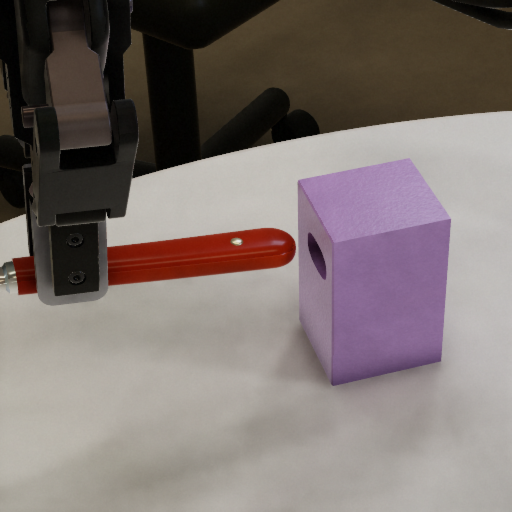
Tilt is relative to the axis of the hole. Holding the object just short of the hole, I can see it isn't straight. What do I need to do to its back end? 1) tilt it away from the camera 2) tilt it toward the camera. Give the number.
1

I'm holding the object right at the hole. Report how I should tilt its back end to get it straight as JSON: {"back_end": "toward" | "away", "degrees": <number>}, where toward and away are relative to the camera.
{"back_end": "away", "degrees": 2}

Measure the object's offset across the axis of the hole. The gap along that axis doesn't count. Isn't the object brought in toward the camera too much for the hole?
Yes

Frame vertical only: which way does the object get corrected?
Toward the bottom

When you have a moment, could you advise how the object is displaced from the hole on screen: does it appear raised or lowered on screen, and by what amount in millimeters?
Raised, 5 mm

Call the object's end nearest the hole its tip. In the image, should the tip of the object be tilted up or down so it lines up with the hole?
up

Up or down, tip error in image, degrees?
Down 3°
